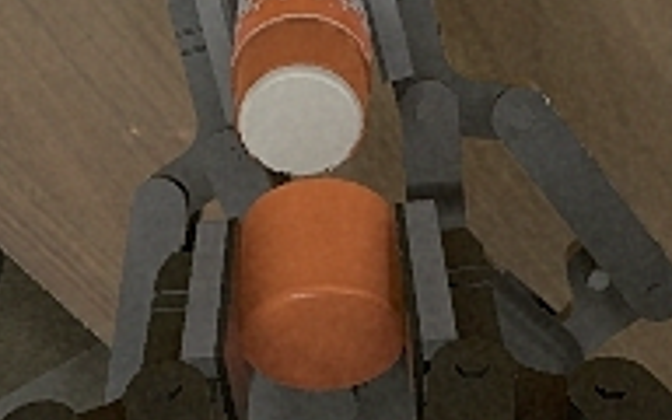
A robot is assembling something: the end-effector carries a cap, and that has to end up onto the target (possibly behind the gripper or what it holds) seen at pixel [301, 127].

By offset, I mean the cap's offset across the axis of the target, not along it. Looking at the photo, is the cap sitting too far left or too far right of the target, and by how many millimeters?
Too far right, 3 mm
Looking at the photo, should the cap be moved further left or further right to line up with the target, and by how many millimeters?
Further left, 3 mm
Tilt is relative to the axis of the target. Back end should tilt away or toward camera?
toward
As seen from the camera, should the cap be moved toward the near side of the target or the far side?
near
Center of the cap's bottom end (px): [319, 233]
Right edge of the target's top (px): [363, 126]
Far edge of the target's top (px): [302, 178]
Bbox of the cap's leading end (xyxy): [240, 177, 397, 283]
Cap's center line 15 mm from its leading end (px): [321, 299]
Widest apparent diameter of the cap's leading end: 157 px
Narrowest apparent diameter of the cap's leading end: 105 px
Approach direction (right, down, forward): [0.01, -0.64, 0.76]
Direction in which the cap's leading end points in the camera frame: [0.00, -0.78, 0.63]
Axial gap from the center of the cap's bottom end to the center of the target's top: 21 mm
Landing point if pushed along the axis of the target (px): [317, 164]
